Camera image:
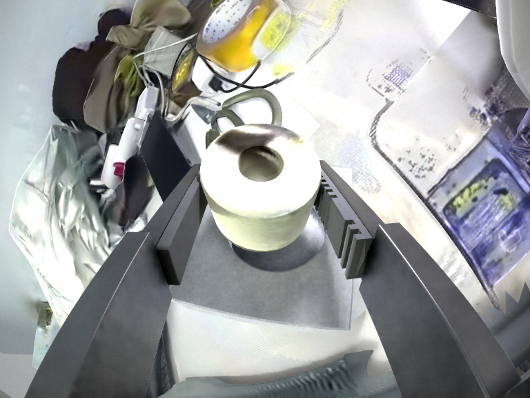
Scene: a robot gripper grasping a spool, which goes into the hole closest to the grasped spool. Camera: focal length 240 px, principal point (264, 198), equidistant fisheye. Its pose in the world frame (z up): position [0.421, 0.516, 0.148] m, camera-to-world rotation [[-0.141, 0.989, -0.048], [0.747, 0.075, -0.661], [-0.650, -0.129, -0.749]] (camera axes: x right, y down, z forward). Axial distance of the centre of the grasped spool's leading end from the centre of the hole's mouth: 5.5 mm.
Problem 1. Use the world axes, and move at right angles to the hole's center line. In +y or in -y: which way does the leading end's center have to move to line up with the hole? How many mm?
+y, 6.8 mm
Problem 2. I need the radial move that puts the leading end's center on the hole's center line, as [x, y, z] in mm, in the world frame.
[2.7, 6.8, -2.0]
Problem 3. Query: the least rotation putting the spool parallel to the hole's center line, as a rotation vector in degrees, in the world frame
[6, 0, 4]
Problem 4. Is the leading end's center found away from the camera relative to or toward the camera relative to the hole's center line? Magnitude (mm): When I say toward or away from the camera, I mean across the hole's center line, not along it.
Away, 5.4 mm
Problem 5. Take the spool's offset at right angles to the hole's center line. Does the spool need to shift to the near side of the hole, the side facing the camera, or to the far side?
near
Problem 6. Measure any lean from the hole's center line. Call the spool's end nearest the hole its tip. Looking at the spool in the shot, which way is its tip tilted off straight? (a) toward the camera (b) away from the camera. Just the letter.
b
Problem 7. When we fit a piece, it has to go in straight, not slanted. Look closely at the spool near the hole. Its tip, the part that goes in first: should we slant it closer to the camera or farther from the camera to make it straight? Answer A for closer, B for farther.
A
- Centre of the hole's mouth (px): (276, 221)
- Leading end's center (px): (261, 207)
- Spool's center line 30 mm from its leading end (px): (260, 162)
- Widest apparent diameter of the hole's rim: 102 px
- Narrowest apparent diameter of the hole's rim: 90 px
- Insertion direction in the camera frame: [0.10, 0.57, 0.81]
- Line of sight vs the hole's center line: 29.7 deg
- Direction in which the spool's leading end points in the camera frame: [-0.01, 0.53, 0.85]
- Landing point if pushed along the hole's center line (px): (262, 213)
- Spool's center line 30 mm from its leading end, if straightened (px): (251, 159)
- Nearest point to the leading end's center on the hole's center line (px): (275, 215)
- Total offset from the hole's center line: 7.6 mm
